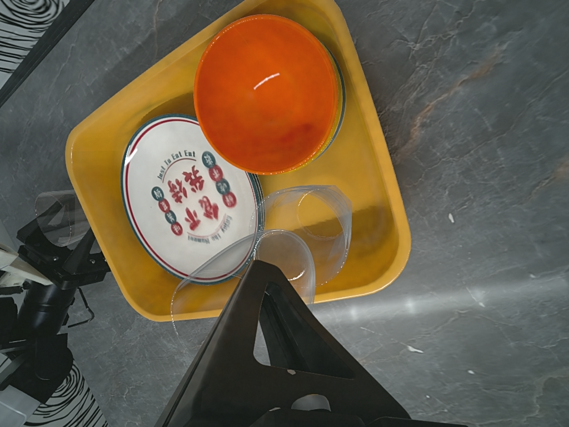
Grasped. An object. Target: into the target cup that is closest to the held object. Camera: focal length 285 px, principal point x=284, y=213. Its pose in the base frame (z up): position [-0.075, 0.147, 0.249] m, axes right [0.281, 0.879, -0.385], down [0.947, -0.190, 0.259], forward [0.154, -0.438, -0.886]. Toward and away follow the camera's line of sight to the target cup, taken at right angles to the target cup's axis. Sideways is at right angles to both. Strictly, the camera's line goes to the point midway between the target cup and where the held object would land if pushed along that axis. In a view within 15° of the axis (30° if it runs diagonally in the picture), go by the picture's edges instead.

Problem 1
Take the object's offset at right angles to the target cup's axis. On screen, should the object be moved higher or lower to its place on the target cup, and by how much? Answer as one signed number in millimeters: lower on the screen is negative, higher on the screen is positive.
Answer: +2.1 mm
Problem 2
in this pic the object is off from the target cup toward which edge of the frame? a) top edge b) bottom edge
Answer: b
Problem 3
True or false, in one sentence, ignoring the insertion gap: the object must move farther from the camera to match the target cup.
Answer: False, it must not move farther from the camera.
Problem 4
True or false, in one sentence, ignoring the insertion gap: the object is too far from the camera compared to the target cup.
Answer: True, it is too far from the camera.
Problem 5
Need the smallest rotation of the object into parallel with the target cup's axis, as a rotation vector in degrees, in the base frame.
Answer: [3, -5, 0]
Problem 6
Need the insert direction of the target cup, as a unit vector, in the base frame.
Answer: [0.00, 0.00, -1.00]
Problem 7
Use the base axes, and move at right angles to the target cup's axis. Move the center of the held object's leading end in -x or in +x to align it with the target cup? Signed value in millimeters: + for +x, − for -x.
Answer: -7.9
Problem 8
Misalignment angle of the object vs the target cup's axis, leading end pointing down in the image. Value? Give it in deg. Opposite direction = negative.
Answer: -6
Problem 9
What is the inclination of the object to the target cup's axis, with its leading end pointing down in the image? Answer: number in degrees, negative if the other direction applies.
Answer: -6
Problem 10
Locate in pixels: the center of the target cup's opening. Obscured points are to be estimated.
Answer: x=294, y=240
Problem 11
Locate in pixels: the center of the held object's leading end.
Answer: x=282, y=256
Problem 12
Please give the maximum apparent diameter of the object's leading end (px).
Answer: 61 px
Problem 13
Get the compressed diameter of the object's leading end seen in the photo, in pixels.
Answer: 51 px
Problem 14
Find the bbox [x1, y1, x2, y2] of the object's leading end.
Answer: [254, 228, 312, 283]
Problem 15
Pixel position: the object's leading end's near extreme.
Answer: x=301, y=237
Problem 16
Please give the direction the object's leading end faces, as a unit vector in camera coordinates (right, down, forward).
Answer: [0.31, -0.34, 0.89]
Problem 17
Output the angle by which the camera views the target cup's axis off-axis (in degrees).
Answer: 29°
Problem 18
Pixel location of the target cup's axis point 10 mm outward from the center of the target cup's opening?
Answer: x=290, y=245
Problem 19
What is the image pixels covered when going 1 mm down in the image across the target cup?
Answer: 1.3
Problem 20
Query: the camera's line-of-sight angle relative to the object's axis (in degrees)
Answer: 34°
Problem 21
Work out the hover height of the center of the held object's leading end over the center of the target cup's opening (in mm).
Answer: 10.9 mm
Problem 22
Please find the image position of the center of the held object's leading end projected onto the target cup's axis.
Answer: x=289, y=245
